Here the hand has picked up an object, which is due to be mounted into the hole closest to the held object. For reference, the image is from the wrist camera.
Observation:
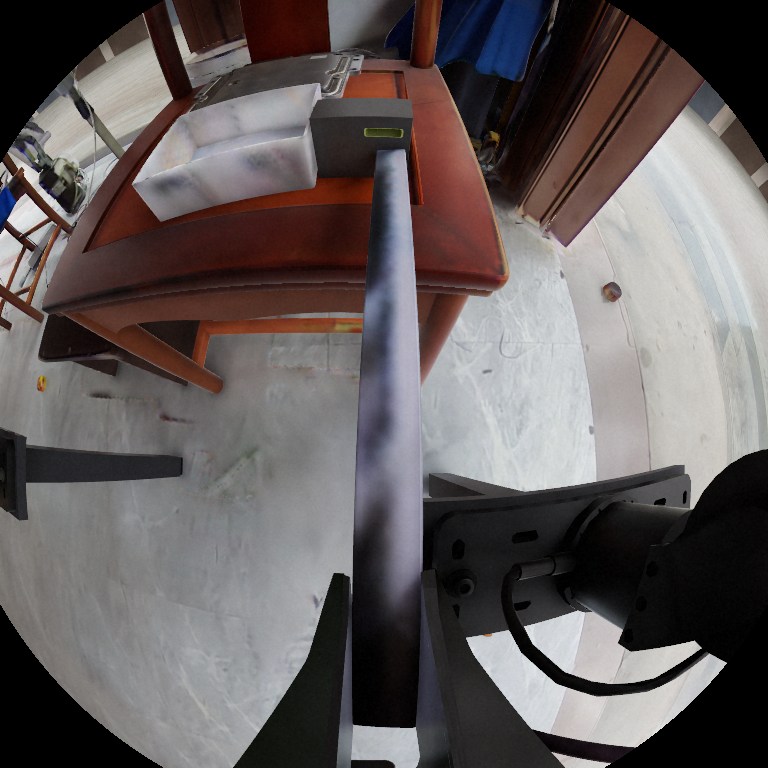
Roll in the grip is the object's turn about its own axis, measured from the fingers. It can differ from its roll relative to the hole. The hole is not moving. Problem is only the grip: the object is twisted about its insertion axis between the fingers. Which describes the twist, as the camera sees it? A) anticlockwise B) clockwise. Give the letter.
A

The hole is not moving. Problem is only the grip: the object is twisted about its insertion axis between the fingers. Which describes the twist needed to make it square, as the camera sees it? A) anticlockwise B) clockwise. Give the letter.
B

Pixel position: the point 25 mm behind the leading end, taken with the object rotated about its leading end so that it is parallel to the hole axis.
(390, 171)

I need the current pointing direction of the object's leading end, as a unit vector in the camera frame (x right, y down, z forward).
[0.02, -0.92, 0.40]

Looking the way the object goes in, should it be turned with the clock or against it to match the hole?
With it

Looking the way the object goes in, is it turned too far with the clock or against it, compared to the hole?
Against it

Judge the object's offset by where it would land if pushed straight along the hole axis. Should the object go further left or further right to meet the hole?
left

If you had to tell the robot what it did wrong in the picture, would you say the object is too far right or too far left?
I'd say it's too far right.

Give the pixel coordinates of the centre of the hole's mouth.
(383, 132)

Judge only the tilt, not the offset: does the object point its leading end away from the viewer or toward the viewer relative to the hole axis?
away

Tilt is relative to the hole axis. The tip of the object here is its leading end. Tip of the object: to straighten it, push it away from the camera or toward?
Toward

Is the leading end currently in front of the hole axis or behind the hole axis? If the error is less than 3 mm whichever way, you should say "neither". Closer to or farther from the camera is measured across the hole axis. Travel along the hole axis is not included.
behind

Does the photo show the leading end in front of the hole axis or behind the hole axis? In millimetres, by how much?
behind, 15.9 mm

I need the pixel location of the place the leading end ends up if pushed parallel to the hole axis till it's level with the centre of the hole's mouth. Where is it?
(390, 150)

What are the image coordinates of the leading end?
(390, 151)

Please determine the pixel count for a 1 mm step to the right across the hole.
1.5
